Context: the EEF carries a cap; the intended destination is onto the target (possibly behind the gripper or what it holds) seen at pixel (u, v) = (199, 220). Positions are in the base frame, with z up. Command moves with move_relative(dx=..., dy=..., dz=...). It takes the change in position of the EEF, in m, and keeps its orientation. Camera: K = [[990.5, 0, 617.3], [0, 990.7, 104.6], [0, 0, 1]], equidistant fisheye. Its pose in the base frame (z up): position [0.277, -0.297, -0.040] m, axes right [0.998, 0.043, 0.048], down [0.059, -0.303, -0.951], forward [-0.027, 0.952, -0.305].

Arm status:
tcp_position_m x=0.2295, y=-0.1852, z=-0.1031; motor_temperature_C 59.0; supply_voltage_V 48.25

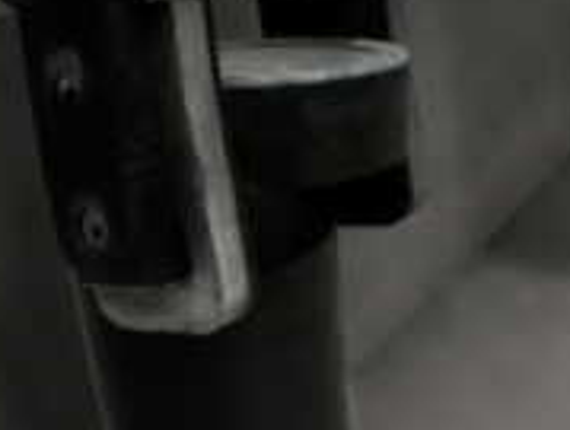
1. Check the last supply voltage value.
48.25 V
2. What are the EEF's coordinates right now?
x=0.2295, y=-0.1852, z=-0.1031
